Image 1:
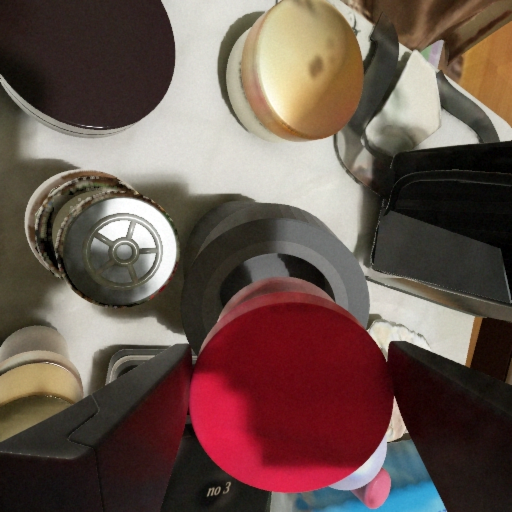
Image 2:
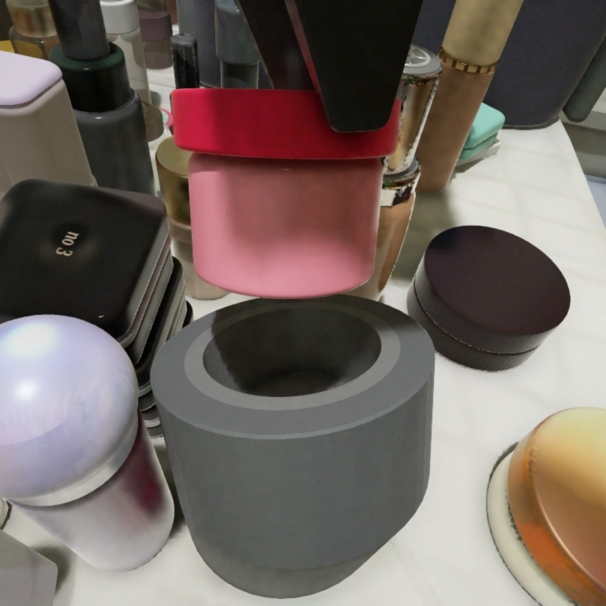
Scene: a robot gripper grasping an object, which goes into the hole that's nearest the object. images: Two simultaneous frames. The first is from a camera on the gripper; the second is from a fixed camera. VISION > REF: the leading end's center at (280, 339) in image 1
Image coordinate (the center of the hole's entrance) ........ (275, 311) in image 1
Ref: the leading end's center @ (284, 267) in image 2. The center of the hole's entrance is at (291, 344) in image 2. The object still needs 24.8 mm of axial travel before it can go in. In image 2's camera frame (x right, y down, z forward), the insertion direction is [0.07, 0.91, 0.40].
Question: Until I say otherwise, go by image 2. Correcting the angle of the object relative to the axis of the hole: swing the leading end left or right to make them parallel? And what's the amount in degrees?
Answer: 6° right

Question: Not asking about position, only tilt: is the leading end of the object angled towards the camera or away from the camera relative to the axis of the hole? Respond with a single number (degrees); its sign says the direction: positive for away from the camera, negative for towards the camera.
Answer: -1

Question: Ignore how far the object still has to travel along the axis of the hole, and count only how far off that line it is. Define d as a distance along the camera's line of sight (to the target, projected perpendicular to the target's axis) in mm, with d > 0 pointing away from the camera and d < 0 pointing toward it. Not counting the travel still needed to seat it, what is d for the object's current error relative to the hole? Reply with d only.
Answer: -1
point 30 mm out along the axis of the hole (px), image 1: (279, 346)
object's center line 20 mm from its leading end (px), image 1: (284, 363)
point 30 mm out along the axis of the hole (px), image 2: (282, 249)
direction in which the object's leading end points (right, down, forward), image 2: [-0.03, 0.92, 0.38]
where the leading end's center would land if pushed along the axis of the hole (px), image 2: (292, 345)
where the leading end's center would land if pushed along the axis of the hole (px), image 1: (276, 312)
